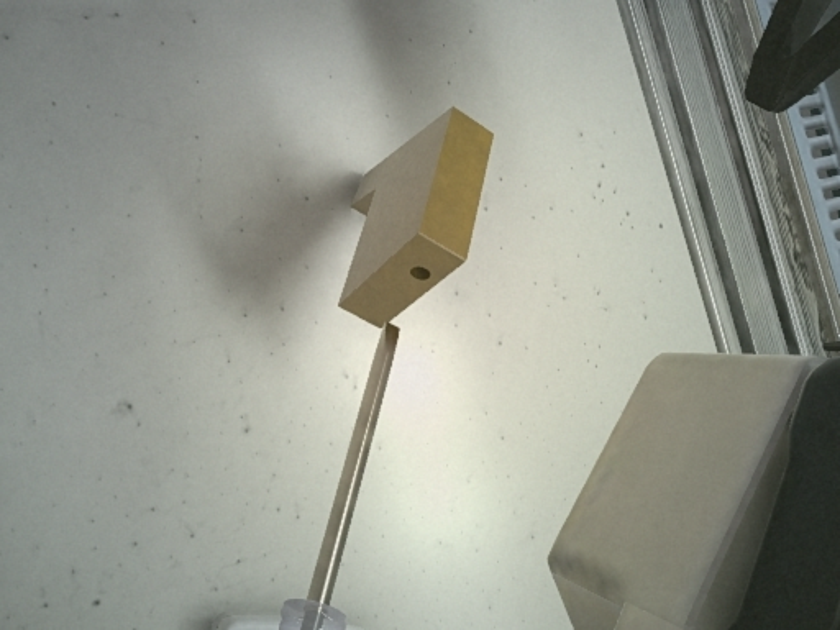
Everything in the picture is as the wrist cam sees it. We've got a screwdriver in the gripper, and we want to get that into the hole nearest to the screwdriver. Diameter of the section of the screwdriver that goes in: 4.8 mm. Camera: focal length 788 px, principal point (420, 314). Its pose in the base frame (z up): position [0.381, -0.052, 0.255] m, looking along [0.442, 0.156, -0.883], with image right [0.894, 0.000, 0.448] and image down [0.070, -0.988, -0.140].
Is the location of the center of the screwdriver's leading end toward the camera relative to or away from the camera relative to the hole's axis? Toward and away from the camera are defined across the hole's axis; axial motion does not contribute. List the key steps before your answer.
Leading end at (392, 325), hole at (420, 273)
Gap along the axis ≈ 20.0 mm
Pushed straight in, it lands at (408, 265)
Its miss has a component of 5.1 px toward the camera
Scale that way ≈ 2.32 px/mm
Offset = 5.1 / 2.32 = 2.2 mm
So: Toward
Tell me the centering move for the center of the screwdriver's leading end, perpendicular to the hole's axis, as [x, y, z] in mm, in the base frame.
[3.7, -1.8, -0.6]
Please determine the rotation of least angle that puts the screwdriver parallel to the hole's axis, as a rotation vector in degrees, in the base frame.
[0, 0, 0]
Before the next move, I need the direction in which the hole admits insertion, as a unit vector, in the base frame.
[0.38, 0.87, -0.31]
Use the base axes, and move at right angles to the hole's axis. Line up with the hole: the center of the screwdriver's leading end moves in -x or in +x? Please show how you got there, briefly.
Move right ≈ 3.6 mm, along [0.89, -0.25, 0.38]
Move away from the camera ≈ 2.2 mm, along [0.25, -0.42, -0.87]
x: 3.6 × 0.89 + 2.2 × 0.25 = 3.8 mm
So: +x
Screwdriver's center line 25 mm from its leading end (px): (369, 410)
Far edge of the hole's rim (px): (418, 279)
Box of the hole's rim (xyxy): [410, 266, 430, 280]
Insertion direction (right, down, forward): [0.20, -0.79, 0.58]
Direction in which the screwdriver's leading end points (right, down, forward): [0.20, -0.80, 0.57]
